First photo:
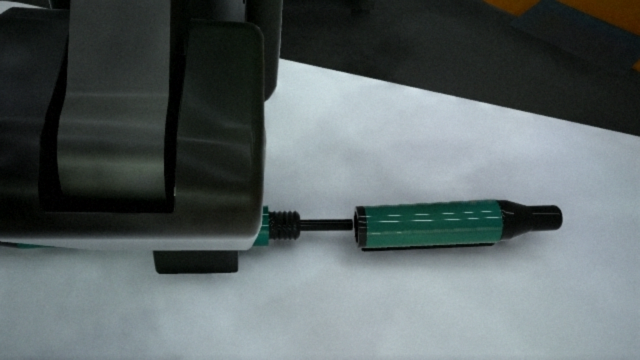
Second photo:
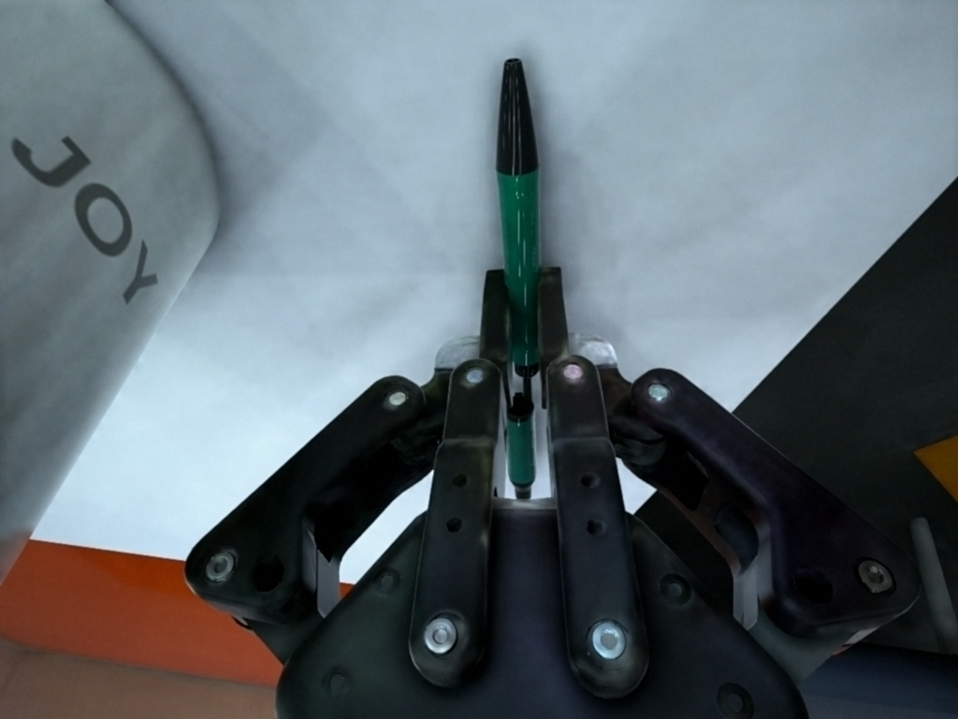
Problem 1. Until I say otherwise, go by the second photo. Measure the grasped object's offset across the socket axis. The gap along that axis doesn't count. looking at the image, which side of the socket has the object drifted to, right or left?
right
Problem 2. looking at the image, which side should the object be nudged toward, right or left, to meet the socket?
left
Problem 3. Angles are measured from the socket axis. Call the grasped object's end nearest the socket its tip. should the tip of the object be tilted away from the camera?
no
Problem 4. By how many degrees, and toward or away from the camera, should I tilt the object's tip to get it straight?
4 degrees, toward the camera.
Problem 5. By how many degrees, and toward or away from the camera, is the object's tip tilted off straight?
4 degrees, away from the camera.
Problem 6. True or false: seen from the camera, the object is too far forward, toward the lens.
False
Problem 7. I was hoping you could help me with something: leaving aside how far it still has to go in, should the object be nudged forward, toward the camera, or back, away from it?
forward
